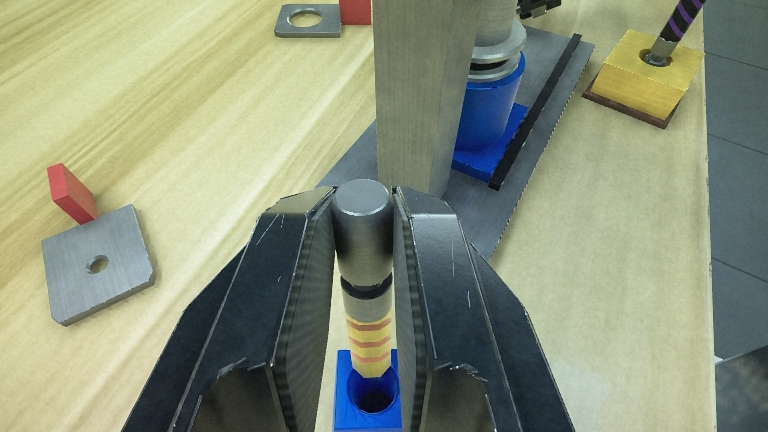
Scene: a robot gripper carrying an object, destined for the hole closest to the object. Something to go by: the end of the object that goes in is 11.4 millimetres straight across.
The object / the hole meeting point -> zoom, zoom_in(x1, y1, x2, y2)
zoom_in(310, 232, 510, 432)
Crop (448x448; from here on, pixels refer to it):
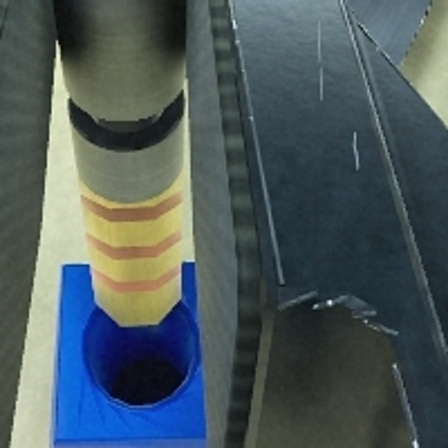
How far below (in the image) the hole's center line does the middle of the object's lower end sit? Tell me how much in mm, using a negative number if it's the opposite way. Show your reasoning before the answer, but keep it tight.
Leading end at (137, 284), hole at (141, 346)
Gap along the axis ≈ 4.1 mm
Pushed straight in, it lands at (138, 292)
Its miss has a component of 53.7 px toward the top of the picture
Scale that way ≈ 7.71 px/mm
Offset = 53.7 / 7.71 = 7.0 mm
So: -7.0
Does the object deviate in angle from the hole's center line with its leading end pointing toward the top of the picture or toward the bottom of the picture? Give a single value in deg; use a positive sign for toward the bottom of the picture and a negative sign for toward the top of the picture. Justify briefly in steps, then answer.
Leading end at (137, 284)
50 mm back along its center line: (122, 44)
If it were straight, that would be at (117, 128)
The difference has a component of 88.5 px toward the top of the picture
At about 9.83 px/mm, that's 88.5 / 9.83 = 9.0 mm
Its rear end leans asin(9.0 / 50) = 10° that way, so its leading end points toward the bottom of the picture
So: 10
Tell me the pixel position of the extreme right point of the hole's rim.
(197, 346)
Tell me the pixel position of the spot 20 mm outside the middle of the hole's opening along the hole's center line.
(135, 308)
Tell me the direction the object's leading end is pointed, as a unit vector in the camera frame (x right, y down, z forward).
[0.01, 0.71, 0.70]
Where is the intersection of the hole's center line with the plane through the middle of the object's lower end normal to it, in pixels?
(140, 339)
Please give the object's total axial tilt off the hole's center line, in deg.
10°
